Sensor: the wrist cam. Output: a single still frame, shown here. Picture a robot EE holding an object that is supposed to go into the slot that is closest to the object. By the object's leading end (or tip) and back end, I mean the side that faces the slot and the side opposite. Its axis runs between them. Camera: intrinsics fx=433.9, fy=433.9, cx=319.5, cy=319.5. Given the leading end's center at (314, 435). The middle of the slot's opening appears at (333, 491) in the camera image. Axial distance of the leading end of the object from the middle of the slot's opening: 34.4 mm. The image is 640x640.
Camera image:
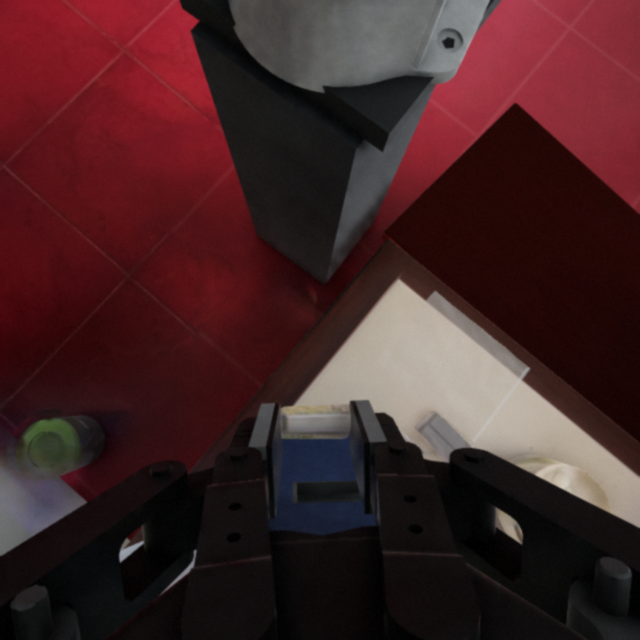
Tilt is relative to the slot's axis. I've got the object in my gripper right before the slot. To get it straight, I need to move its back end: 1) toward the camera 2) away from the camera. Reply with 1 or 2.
2
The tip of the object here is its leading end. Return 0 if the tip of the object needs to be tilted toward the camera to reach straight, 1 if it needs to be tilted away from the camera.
0
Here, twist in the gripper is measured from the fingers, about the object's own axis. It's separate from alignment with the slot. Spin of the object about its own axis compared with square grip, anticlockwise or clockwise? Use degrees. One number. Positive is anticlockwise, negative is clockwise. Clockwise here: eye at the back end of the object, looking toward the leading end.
2
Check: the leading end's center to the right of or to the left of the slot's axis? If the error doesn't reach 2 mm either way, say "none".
left
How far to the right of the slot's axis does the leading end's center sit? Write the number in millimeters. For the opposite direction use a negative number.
-7.8
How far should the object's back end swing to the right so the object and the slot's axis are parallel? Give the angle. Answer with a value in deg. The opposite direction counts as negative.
0
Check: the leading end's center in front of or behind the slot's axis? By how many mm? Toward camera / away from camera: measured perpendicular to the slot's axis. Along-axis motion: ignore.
8.5 mm in front
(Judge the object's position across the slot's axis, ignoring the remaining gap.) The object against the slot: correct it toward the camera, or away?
away
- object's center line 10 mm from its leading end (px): (314, 413)
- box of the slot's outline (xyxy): [296, 481, 372, 502]
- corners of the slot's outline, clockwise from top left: (296, 482), (368, 481), (372, 500), (296, 502)
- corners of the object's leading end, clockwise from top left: (281, 431), (346, 428), (348, 439), (280, 442)
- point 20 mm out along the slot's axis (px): (334, 452)
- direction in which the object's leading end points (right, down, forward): [0.00, 0.91, 0.41]
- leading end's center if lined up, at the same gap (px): (335, 422)
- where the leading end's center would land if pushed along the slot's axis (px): (314, 506)
